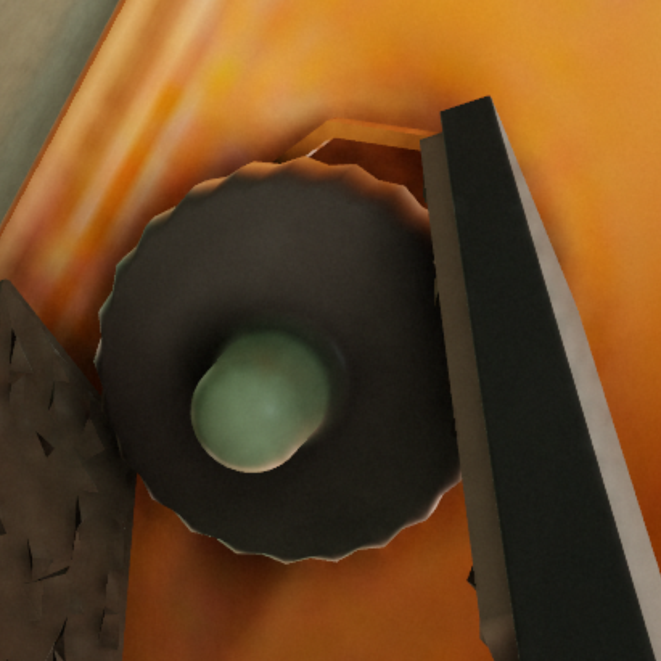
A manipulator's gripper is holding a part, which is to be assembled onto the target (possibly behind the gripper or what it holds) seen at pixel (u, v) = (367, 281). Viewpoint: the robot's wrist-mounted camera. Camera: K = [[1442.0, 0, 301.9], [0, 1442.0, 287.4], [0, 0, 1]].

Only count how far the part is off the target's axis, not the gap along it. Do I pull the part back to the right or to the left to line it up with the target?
right
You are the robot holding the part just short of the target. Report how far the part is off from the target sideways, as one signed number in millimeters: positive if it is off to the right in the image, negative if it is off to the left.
-5.2 mm
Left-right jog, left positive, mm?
-5.2 mm
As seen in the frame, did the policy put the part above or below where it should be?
Below
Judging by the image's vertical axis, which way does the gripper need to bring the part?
Up
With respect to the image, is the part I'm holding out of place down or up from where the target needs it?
down
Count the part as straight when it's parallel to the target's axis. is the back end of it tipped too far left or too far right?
left
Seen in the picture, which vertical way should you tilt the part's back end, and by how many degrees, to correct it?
Up, 2°
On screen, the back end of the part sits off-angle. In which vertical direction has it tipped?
Down
